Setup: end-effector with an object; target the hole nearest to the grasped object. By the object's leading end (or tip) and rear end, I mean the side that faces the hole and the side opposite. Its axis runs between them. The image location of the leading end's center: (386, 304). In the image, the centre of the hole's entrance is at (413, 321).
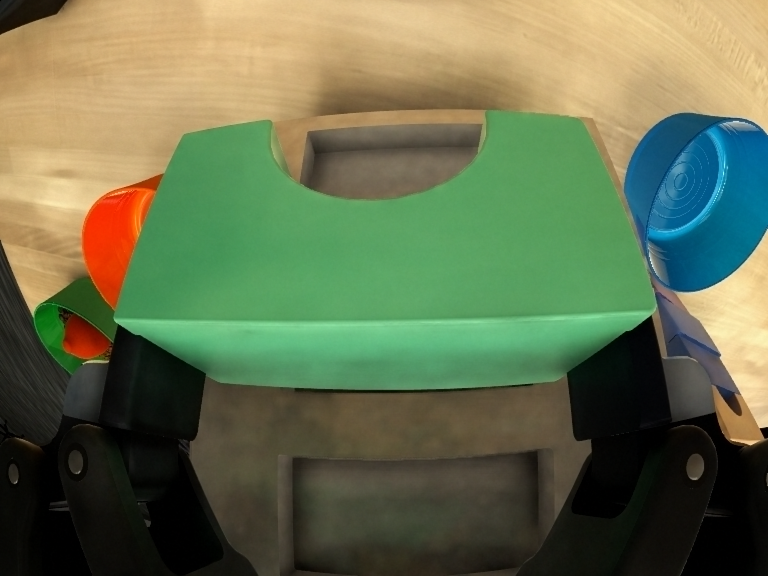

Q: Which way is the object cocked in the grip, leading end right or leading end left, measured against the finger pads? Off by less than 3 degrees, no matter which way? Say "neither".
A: neither
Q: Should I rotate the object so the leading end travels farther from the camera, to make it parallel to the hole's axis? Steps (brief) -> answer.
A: If it were straight, the object would be seen about 19° from end-on
It's seen about 24° from end-on
Its rear end leans 24 - 19 = 5° farther from the camera, so its leading end points closer to the camera
=> Yes
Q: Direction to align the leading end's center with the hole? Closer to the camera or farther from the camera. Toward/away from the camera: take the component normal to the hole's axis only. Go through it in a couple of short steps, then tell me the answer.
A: Leading end at (386, 304), hole at (413, 321)
Gap along the axis ≈ 24.2 mm
Pushed straight in, it lands at (391, 332)
Its miss has a component of 9.3 px closer to the camera
Scale that way ≈ 3.38 px/mm
Offset = 9.3 / 3.38 = 2.8 mm
=> Farther
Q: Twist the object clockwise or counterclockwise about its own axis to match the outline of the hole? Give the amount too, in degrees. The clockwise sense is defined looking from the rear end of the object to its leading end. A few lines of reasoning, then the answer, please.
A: Across its leading end, its midline runs from (231, 306) to (547, 300)
Matched to the hole, that would run from (231, 308) to (547, 299)
So it's rolled about 1° clockwise
=> Counterclockwise, 1 degree
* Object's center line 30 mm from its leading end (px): (374, 223)
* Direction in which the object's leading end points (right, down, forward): [0.06, 0.45, 0.89]
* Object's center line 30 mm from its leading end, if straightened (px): (373, 238)
